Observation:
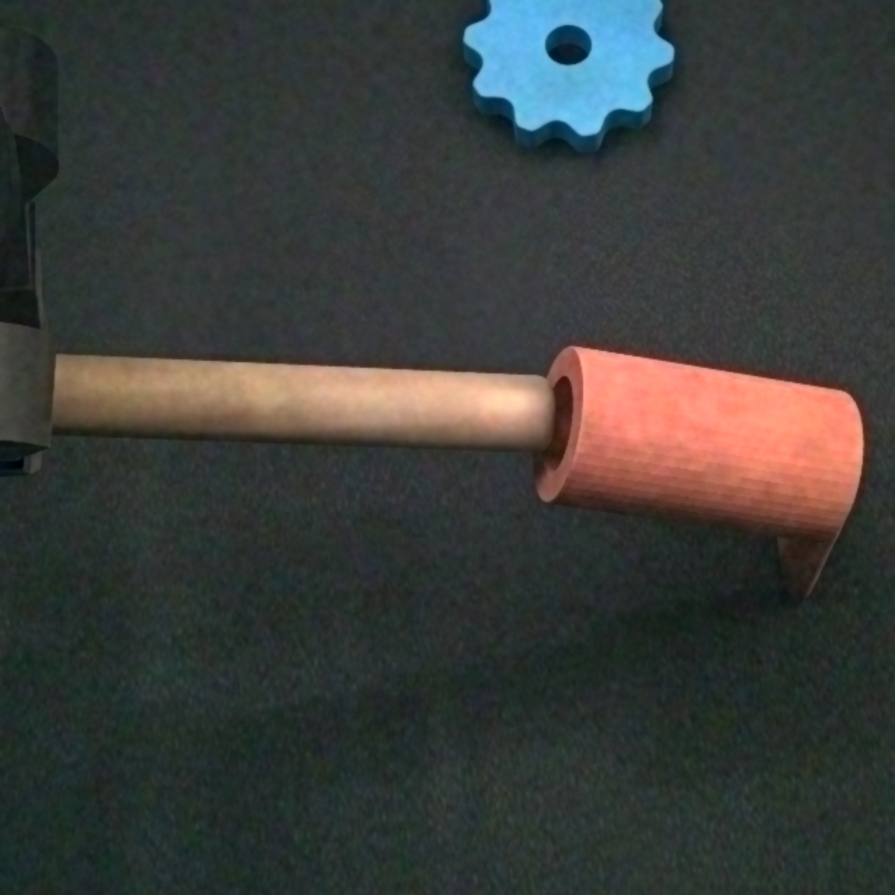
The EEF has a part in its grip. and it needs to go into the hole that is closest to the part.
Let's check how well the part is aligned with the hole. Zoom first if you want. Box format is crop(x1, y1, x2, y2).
crop(310, 190, 680, 560)
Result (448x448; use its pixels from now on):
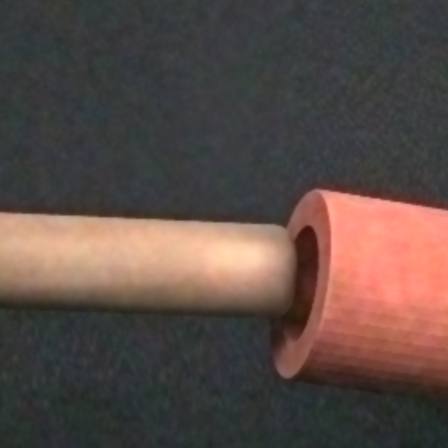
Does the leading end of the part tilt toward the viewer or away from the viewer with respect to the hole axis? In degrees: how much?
toward, 0.6°
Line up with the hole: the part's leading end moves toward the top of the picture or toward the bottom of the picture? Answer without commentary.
down
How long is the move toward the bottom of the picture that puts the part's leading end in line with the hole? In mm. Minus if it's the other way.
+1.8
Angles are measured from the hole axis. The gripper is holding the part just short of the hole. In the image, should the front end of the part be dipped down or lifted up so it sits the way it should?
down
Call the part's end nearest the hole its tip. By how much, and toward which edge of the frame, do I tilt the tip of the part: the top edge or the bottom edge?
7.1° toward the bottom edge
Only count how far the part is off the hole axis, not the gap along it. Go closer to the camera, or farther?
Closer.
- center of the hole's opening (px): (299, 284)
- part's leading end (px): (288, 271)
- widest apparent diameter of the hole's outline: 119 px
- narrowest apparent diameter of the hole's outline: 33 px
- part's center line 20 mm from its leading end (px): (172, 268)
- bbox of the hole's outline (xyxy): [281, 225, 318, 343]
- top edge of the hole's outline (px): (308, 225)
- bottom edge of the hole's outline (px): (290, 343)
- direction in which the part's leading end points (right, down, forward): [0.98, 0.02, 0.22]
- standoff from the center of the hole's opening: 0.7 mm
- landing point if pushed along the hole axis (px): (292, 272)
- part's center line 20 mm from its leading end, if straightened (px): (174, 254)
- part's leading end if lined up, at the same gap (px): (295, 283)
